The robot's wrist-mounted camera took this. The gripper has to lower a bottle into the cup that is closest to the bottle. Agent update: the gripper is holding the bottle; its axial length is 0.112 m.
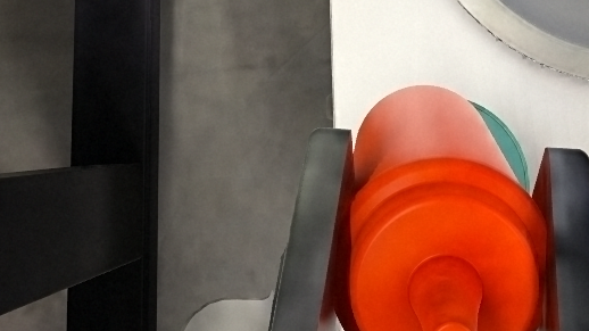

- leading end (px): [423, 151]
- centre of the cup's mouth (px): [438, 186]
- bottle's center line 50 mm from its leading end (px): [432, 206]
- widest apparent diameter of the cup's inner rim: 177 px
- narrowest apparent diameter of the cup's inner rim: 173 px
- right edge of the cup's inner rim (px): [526, 186]
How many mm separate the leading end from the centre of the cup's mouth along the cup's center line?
Unclear when looking along the axis: probably 0 to 11 mm. A look from the side would help.
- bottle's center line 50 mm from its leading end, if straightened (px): [418, 156]
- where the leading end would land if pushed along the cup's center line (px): [423, 151]
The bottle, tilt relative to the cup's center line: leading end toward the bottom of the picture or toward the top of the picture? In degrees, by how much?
up, 11 degrees
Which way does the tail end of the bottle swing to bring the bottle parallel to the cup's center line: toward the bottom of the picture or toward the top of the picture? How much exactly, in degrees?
up, 11 degrees
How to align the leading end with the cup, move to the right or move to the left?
right
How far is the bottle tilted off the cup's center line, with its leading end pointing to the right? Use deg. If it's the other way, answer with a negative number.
-3
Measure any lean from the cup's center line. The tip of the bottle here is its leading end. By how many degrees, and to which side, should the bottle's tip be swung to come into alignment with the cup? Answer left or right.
3 degrees, right
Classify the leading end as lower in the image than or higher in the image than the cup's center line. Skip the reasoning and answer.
higher
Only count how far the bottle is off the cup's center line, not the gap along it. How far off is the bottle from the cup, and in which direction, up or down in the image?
9.4 mm up
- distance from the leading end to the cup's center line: 10.2 mm
